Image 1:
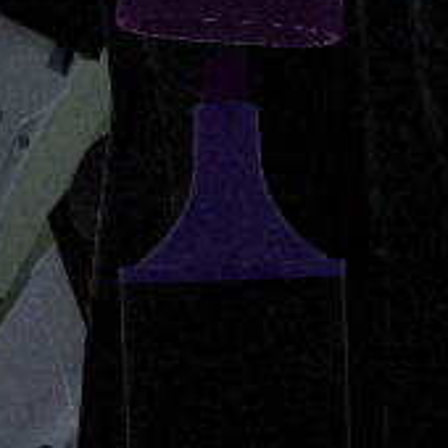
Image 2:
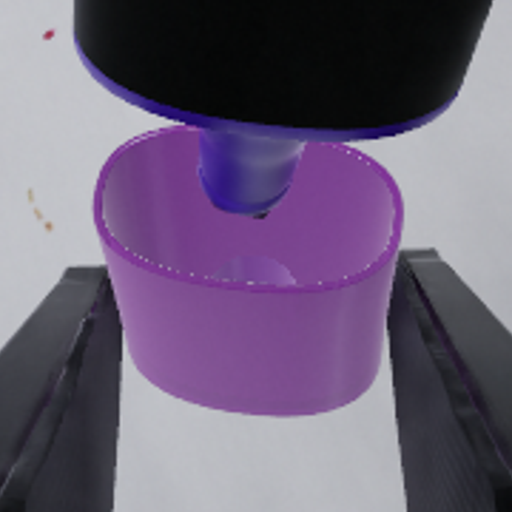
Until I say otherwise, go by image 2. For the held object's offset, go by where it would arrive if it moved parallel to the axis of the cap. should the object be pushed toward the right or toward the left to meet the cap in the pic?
toward the right

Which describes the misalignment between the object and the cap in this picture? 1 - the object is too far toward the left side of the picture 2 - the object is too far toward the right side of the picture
1

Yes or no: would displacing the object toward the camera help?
No

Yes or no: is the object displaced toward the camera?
Yes

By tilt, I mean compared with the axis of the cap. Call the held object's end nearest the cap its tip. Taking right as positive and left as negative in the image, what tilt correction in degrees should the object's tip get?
6.8°
